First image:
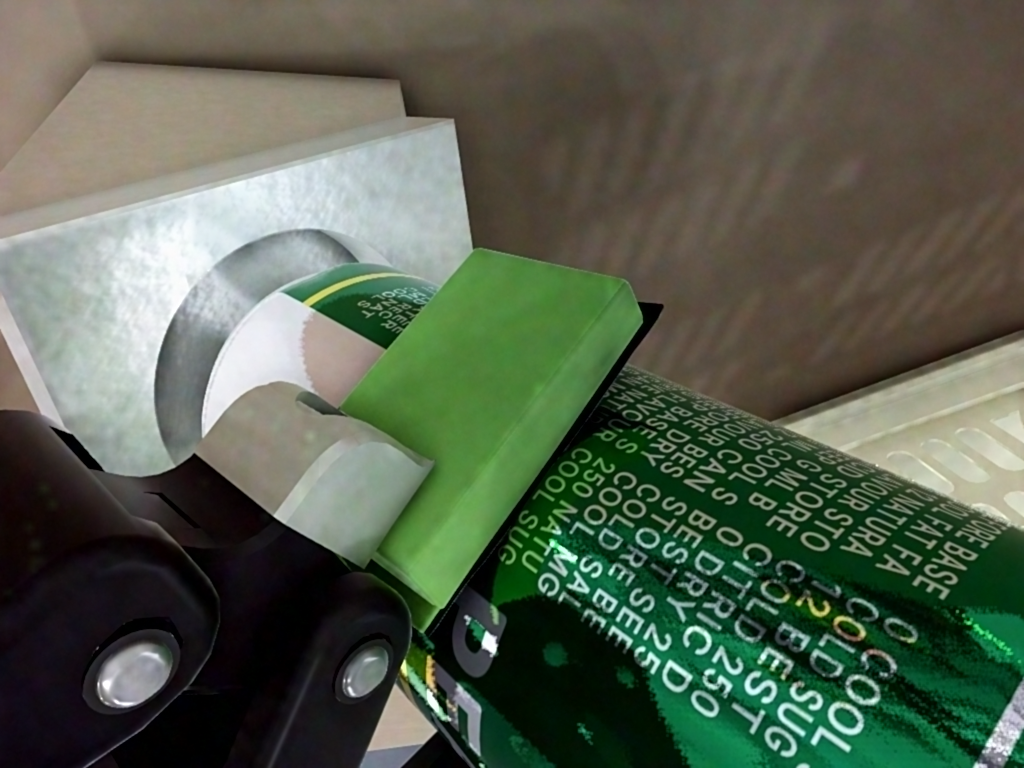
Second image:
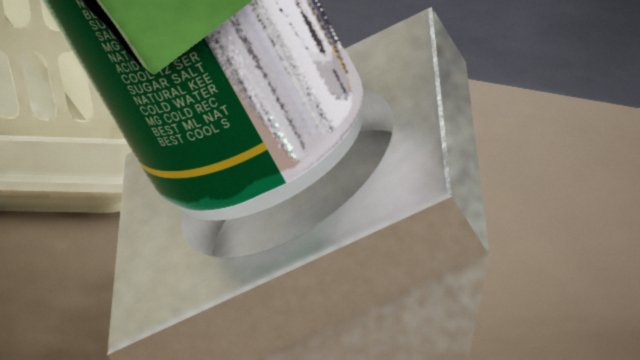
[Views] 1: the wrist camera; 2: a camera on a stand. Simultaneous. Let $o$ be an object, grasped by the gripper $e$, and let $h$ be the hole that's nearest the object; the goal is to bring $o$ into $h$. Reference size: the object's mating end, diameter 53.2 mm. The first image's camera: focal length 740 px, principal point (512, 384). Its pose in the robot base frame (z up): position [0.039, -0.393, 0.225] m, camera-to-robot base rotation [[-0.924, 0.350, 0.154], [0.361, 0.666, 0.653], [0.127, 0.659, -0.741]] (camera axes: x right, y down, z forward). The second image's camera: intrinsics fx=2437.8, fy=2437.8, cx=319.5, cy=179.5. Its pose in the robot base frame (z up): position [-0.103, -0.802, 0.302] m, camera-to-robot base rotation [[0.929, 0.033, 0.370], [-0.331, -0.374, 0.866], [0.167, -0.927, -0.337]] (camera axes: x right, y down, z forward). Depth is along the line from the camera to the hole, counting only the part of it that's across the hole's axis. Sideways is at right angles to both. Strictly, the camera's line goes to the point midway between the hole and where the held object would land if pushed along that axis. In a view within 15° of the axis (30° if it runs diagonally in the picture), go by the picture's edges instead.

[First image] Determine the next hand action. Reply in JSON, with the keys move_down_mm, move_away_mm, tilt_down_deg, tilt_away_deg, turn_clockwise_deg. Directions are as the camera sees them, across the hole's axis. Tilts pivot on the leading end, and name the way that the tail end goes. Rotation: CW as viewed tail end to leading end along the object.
{"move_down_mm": -0.6, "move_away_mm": -3.7, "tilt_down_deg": -5, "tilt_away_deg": 0, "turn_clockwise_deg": 0}
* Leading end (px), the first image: (329, 392)
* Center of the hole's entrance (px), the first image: (306, 376)
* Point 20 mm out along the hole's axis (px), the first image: (367, 406)
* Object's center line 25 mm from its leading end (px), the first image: (404, 442)
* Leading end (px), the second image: (269, 155)
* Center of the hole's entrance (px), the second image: (285, 170)
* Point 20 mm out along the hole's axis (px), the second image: (241, 106)
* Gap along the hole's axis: 3.7 mm
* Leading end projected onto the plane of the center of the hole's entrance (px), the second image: (277, 166)
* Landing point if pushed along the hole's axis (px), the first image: (319, 386)
